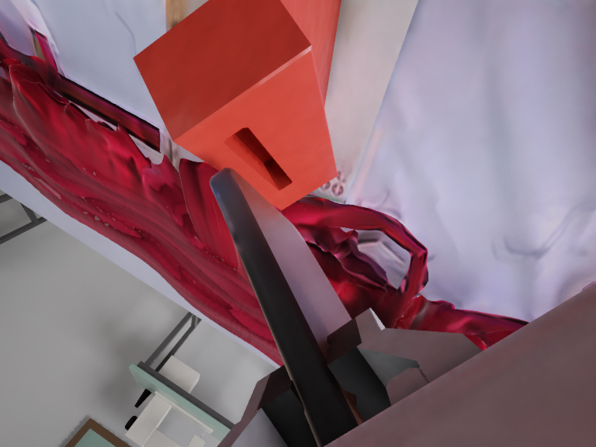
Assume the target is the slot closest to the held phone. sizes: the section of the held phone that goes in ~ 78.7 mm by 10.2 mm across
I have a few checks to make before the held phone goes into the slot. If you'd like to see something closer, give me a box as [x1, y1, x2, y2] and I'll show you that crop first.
[100, 110, 400, 410]
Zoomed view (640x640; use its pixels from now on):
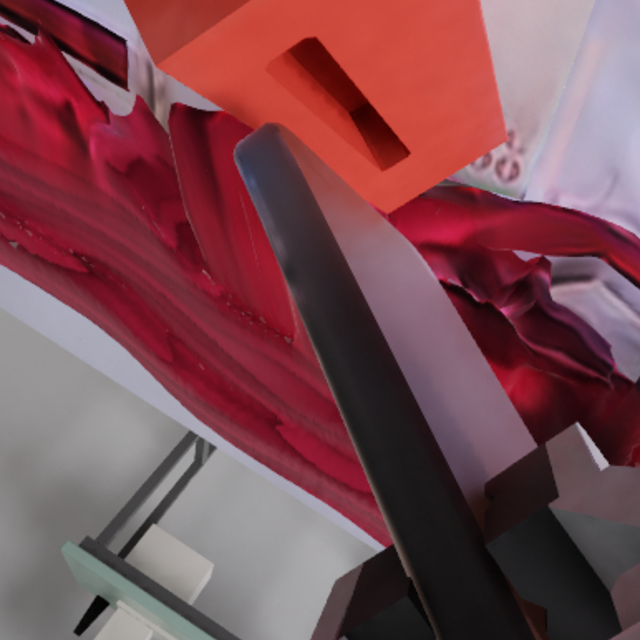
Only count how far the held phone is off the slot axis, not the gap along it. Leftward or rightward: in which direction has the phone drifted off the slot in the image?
Leftward
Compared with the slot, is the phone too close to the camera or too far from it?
Too close
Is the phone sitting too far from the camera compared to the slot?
No
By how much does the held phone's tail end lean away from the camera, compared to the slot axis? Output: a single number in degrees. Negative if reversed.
-18.3
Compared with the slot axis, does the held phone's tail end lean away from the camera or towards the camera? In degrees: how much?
towards, 18.3 degrees
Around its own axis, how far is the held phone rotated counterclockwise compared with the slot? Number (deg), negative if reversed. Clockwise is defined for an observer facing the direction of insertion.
0.6
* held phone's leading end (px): (341, 203)
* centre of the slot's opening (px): (356, 122)
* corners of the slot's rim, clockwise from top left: (260, 67), (312, 32), (412, 153), (382, 173)
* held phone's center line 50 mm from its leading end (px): (437, 375)
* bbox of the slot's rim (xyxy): [260, 32, 412, 173]
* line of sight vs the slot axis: 63.5 degrees
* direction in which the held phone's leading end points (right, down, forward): [-0.46, -0.73, 0.51]
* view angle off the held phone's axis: 51.6 degrees
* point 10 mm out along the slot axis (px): (374, 153)
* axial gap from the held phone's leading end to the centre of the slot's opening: 18.3 mm
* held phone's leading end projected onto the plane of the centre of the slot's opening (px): (309, 143)
